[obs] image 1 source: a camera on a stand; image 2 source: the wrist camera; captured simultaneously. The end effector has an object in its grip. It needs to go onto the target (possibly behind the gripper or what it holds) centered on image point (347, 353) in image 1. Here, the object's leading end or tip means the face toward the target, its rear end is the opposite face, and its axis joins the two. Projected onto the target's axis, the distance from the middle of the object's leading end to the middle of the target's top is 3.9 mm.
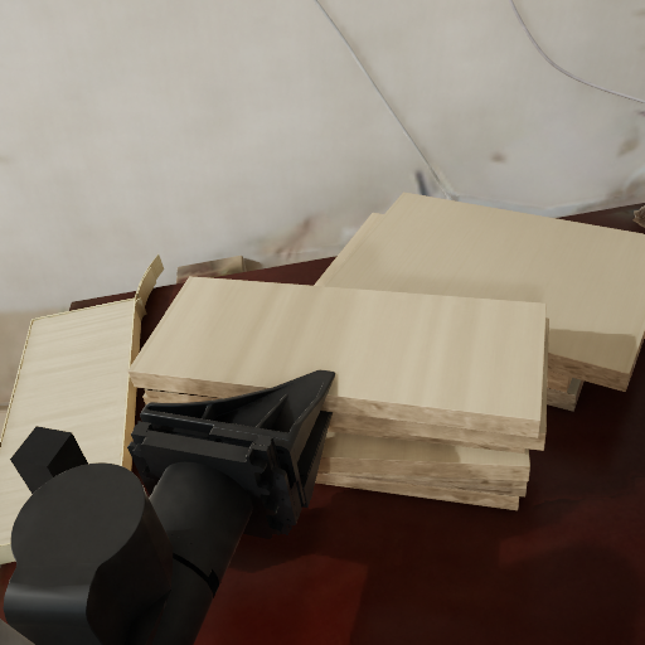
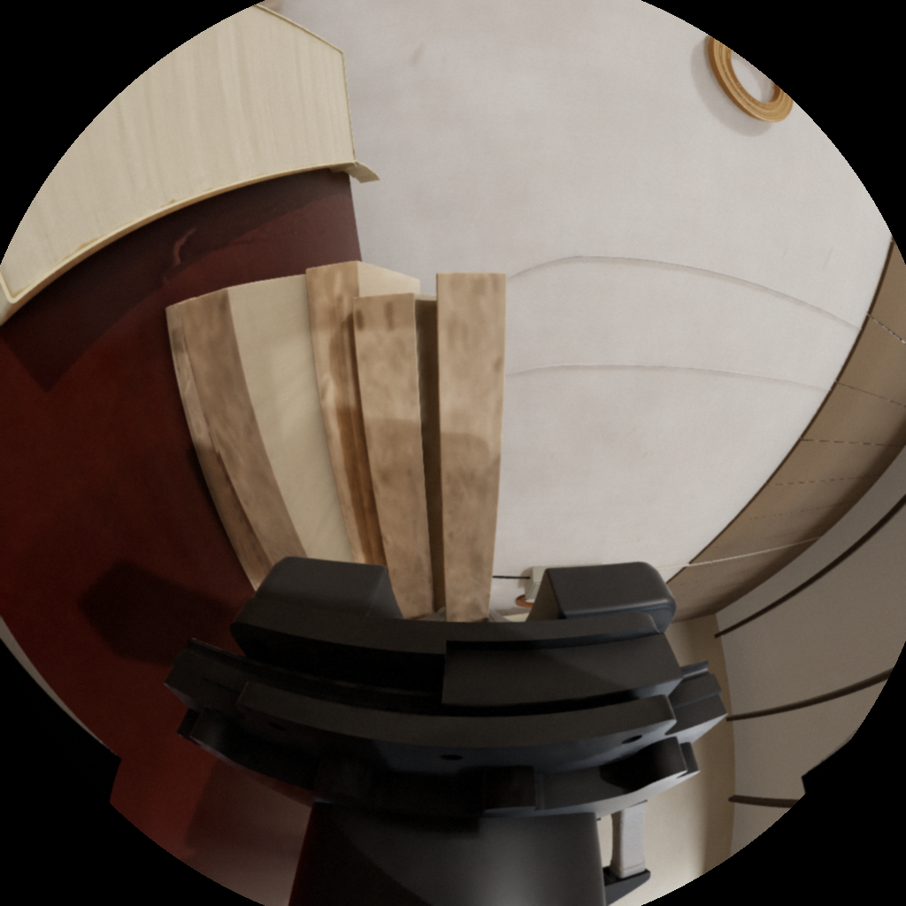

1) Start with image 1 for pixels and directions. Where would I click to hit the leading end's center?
(339, 353)
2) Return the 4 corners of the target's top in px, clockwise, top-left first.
(200, 295), (549, 317), (546, 434), (143, 390)
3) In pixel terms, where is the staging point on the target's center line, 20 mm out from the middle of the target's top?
(343, 333)
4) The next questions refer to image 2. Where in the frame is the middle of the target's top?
(448, 561)
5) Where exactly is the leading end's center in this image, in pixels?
(454, 562)
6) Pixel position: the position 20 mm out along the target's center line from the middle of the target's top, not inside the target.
(483, 562)
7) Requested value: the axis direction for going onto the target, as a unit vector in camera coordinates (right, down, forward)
[-1.00, -0.01, 0.07]
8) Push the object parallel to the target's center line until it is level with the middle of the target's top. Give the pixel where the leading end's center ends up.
(447, 562)
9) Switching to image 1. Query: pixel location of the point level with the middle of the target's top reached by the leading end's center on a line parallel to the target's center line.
(340, 357)
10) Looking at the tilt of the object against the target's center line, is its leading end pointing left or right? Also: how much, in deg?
1° left
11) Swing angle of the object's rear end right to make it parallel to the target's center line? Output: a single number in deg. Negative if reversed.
-1
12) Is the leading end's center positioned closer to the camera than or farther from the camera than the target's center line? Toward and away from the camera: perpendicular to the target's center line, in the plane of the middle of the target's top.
closer
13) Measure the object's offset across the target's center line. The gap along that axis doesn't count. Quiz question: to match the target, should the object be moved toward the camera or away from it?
Away from it
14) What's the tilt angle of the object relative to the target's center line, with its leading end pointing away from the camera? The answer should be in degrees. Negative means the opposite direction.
0
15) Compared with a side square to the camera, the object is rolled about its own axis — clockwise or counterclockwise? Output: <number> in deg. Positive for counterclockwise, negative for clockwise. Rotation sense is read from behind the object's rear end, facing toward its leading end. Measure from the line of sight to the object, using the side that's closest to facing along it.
-20
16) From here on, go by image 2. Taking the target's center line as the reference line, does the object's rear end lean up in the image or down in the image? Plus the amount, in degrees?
1° down
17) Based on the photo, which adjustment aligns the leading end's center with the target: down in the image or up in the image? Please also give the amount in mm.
0 mm
